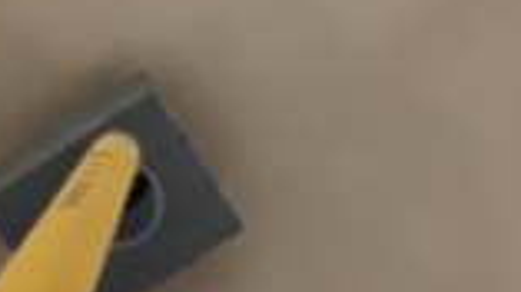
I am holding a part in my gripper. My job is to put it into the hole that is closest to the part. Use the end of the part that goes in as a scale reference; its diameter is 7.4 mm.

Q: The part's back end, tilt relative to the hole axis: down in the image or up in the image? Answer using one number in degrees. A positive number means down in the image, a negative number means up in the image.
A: -4

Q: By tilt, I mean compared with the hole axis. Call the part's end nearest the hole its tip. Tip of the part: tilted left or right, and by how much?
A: Right by 4°

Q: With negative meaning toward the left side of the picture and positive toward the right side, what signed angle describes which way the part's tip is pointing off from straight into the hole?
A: +4°

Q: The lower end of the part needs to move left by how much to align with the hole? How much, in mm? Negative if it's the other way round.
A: -0.1

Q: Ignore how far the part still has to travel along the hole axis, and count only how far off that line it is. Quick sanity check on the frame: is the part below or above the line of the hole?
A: Above

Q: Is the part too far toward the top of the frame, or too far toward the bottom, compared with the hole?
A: Too far toward the top
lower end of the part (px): [116, 153]
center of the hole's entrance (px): [116, 202]
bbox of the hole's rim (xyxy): [75, 162, 158, 243]
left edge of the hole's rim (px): [75, 202]
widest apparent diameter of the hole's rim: 83 px
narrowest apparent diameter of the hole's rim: 80 px
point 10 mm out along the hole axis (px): [117, 214]
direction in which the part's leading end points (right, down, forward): [0.11, -0.03, 0.99]
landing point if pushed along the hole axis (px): [116, 147]
